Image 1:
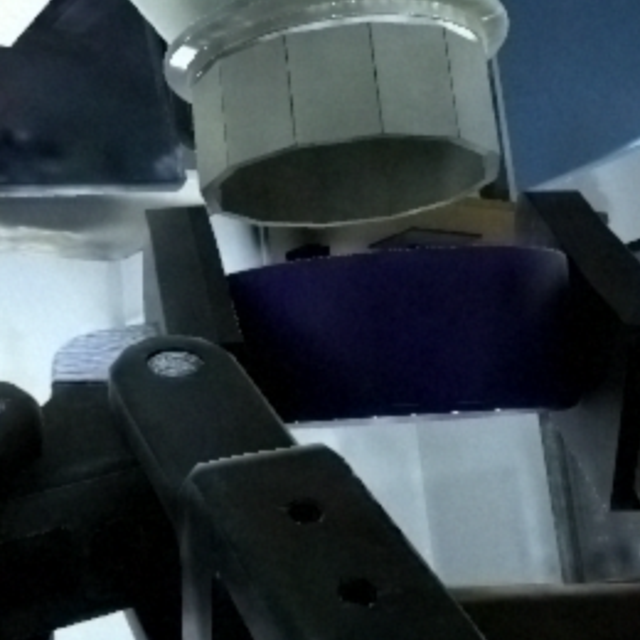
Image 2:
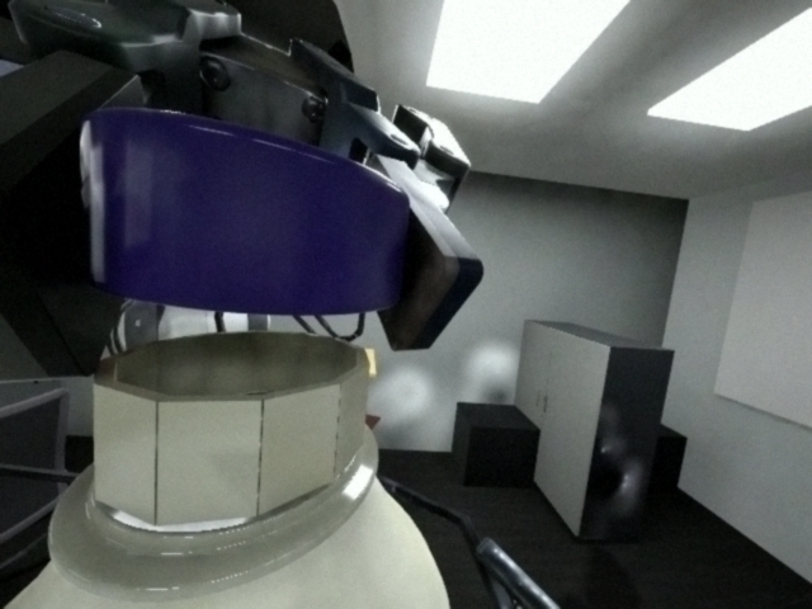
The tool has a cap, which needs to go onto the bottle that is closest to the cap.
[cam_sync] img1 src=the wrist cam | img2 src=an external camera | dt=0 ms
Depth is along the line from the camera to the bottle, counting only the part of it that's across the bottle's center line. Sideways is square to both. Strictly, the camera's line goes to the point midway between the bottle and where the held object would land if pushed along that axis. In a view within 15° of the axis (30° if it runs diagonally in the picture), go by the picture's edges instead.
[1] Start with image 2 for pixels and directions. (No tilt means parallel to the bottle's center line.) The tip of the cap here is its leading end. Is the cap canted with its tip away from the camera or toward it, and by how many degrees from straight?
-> Tip away from the camera, 6°

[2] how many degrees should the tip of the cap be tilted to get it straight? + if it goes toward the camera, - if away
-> +6°

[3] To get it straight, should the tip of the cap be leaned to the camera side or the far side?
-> Lean it 6° to the camera side.

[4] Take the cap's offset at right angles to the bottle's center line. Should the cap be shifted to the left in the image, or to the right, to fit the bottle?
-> It should be shifted to the left.

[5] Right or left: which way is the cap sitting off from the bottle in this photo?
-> right

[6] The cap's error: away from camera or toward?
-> Away from the camera.

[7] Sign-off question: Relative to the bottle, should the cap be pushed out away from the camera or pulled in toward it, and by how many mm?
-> In toward the camera, 1.3 mm
